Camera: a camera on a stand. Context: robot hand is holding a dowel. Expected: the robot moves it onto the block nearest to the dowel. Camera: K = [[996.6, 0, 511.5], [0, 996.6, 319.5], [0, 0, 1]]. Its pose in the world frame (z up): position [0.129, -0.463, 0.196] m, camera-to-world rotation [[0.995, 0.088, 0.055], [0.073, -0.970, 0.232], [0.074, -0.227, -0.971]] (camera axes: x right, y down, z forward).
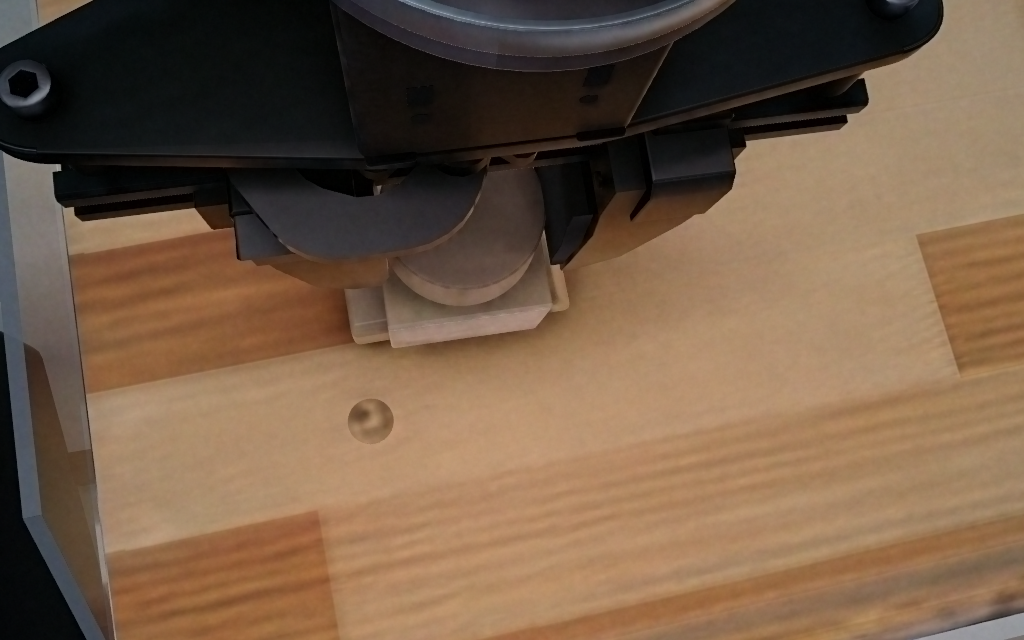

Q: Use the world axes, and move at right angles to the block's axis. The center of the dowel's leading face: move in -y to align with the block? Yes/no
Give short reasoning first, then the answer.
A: Move right ≈ 0.0 mm, along [1.00, 0.02, 0.00]
Move away from the camera ≈ -0.6 mm, along [-0.02, 1.00, 0.00]
y: 0.0 × 0.02 + -0.6 × 1.0 = -0.6 mm
=> yes
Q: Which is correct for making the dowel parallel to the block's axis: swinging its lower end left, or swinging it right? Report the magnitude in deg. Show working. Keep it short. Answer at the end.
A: Lower end at (459, 230)
10 mm back along its center line: (461, 214)
If it were straight, that would be at (461, 211)
The difference has a component of 0.9 px right
At about 6.09 px/mm, that's 0.9 / 6.09 = 0.1 mm
Its back end leans asin(0.1 / 10) = 1° that way, so its lower end points left
=> 1° right
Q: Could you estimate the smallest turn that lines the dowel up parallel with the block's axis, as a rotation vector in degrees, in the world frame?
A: [-3, -1, 0]
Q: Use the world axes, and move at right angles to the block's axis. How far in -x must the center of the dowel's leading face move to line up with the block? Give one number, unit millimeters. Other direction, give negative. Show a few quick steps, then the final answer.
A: Move right ≈ 0.0 mm, along [1.00, 0.02, 0.00]
Move away from the camera ≈ -0.6 mm, along [-0.02, 1.00, 0.00]
x: 0.0 × 1.0 + -0.6 × -0.02 = 0.0 mm
=> 0.0
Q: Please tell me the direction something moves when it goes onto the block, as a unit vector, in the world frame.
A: [0.00, 0.00, -1.00]
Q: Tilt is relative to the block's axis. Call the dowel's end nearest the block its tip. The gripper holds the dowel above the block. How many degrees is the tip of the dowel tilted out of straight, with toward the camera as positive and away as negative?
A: -3°
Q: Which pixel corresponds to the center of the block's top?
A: (459, 239)
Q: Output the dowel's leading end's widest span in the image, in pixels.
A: 155
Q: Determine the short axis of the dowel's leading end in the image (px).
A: 149
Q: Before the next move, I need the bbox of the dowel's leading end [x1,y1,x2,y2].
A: [381, 156, 536, 306]
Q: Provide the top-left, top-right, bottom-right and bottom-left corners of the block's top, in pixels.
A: (365, 171), (527, 151), (554, 308), (387, 331)
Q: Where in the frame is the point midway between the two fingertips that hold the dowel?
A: (461, 222)
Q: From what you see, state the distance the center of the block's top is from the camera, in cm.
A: 17.7 cm
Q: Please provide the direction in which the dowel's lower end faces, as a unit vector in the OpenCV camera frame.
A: [-0.09, 0.17, 0.98]
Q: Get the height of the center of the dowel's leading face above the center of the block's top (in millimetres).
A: 2.9
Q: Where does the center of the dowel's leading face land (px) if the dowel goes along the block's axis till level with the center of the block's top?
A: (459, 235)
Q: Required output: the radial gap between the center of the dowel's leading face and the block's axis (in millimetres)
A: 0.6
